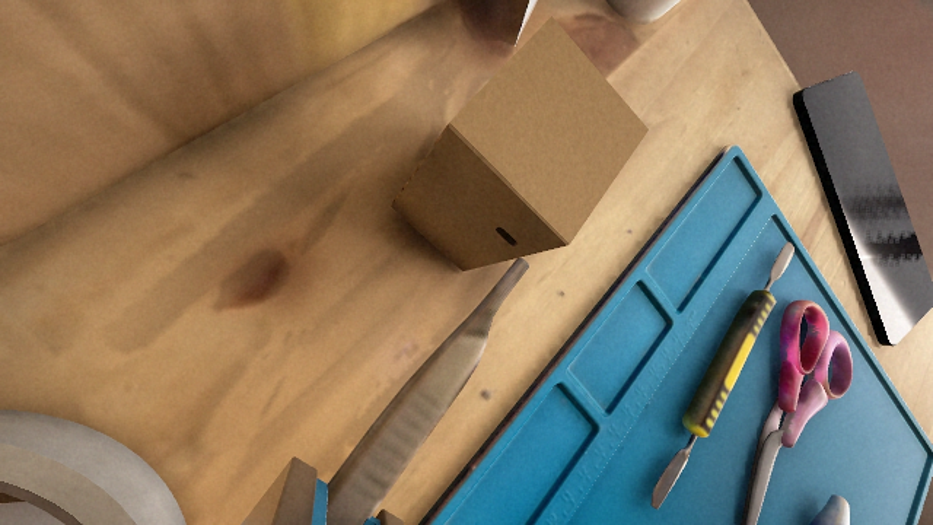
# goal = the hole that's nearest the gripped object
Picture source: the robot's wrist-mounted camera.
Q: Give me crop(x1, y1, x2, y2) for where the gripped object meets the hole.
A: crop(450, 190, 620, 360)
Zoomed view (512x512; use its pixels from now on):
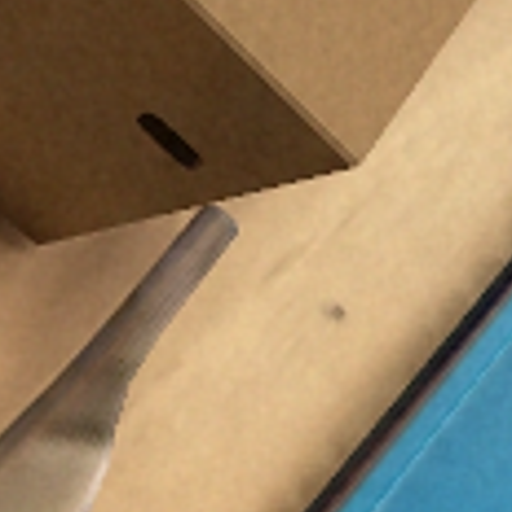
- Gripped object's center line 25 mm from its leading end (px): (28, 474)
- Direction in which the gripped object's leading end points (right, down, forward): [0.60, -0.77, 0.19]
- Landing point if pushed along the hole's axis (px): (251, 177)
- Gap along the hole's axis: 0.0037 m
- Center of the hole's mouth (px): (170, 141)
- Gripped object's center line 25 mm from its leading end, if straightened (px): (33, 473)
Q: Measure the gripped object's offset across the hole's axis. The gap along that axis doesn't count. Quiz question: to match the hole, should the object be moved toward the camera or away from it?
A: Away from it
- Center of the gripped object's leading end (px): (225, 212)
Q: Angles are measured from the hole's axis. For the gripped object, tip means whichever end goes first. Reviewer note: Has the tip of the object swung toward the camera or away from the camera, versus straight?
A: The tip has swung 7° toward the camera.
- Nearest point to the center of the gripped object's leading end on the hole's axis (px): (144, 174)
